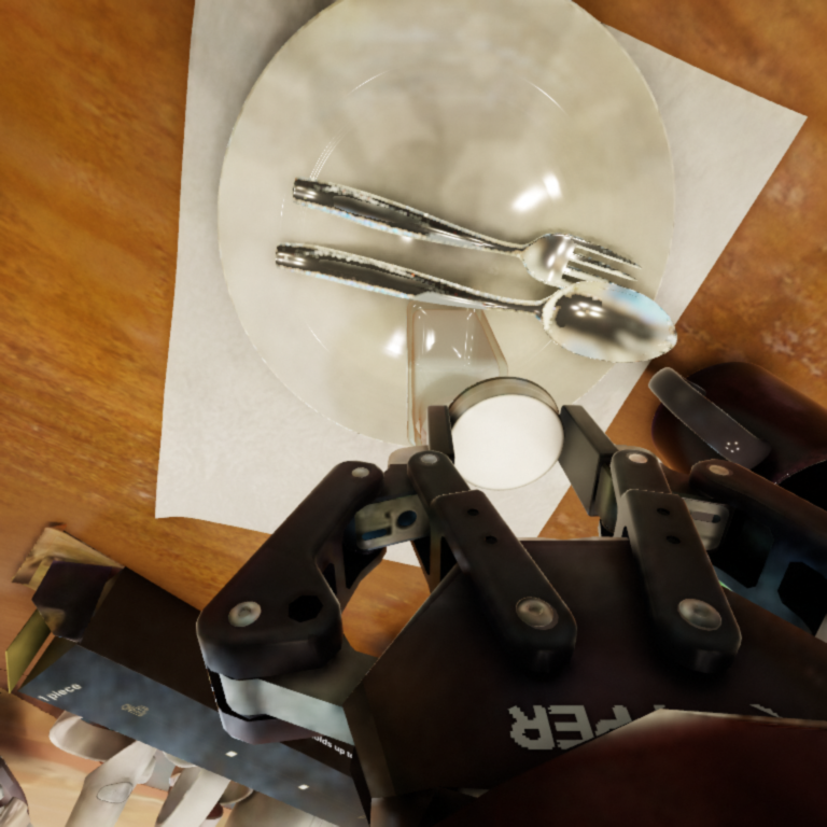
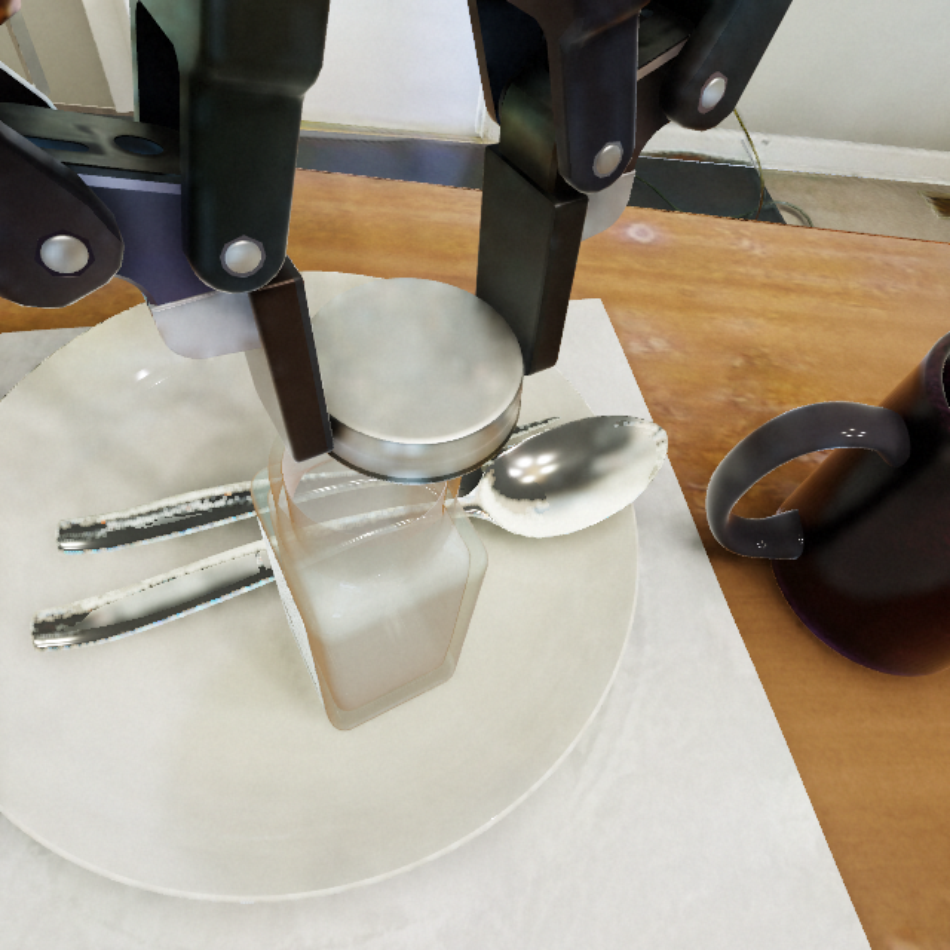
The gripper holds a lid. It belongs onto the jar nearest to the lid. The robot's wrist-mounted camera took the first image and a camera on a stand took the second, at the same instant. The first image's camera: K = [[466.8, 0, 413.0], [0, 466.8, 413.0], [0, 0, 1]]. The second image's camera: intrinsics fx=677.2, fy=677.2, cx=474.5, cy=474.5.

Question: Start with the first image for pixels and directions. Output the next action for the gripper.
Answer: Move the lid 14.6 mm to the left and 3.4 mm away from the viewer. Then slide it straight on.
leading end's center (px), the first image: (499, 428)
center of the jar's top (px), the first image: (461, 435)
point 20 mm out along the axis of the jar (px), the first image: (467, 466)
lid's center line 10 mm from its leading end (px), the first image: (504, 443)
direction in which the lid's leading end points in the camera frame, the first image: [-0.01, -0.51, 0.86]
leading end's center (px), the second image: (411, 392)
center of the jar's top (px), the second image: (366, 461)
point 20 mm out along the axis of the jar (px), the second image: (365, 395)
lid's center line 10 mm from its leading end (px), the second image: (413, 358)
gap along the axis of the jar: 6.3 mm
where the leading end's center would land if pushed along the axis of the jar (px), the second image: (410, 412)
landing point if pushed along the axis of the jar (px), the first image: (497, 419)
